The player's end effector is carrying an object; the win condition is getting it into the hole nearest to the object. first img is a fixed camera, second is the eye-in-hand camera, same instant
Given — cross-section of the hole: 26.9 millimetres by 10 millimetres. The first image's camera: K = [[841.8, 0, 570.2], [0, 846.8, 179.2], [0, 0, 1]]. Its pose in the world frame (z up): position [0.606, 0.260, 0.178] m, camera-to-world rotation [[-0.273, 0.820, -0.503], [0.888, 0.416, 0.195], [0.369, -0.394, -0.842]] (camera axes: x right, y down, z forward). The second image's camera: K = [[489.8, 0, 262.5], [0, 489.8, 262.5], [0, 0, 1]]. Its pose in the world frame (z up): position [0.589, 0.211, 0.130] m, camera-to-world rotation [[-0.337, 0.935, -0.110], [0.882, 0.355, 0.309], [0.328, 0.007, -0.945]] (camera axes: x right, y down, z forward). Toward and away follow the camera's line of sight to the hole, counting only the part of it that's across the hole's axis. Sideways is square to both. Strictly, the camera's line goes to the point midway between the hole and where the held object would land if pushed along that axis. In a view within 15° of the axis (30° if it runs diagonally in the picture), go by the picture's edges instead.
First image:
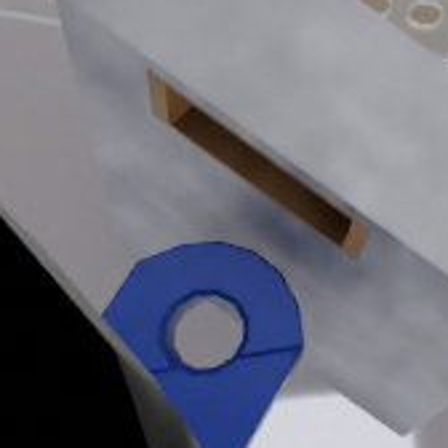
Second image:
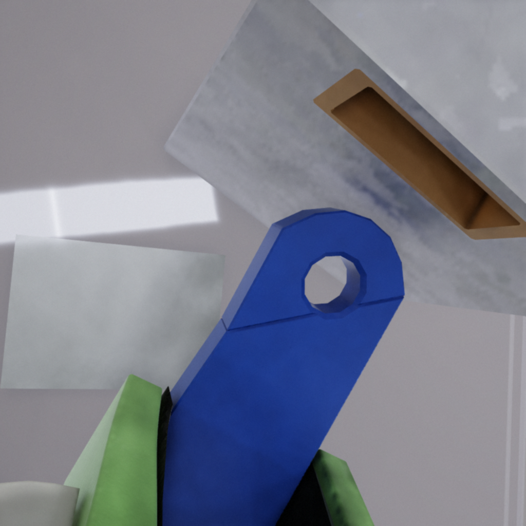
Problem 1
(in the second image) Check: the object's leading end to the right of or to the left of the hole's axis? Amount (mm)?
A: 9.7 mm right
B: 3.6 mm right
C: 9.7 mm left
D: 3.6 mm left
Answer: D
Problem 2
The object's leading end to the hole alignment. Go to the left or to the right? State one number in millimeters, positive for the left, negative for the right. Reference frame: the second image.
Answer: -3.6
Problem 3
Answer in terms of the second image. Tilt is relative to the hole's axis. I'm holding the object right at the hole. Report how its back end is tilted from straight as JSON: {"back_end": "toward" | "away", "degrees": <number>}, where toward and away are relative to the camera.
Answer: {"back_end": "away", "degrees": 13}
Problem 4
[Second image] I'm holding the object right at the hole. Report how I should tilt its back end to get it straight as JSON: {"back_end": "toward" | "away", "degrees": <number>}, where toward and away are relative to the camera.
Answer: {"back_end": "toward", "degrees": 13}
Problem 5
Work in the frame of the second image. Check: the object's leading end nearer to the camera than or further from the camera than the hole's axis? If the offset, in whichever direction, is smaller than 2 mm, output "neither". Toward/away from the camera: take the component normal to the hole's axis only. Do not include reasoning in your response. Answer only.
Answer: Further
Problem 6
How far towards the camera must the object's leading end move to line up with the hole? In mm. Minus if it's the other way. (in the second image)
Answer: 17.8
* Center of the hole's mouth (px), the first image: (257,170)
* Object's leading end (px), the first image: (259,257)
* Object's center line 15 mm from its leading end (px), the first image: (194,353)
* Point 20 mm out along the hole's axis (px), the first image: (136,296)
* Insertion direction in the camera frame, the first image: [0.47, -0.70, 0.53]
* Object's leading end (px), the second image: (363,218)
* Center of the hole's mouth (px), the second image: (424,167)
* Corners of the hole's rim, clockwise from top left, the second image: (329,111), (369,85), (522,224), (465,229)
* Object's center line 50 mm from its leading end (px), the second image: (210,473)
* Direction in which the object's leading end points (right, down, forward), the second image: [0.51, -0.86, -0.05]
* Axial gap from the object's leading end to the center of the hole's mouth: 3.4 mm
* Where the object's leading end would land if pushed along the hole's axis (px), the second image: (373,201)
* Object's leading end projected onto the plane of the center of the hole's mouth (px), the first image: (275,239)
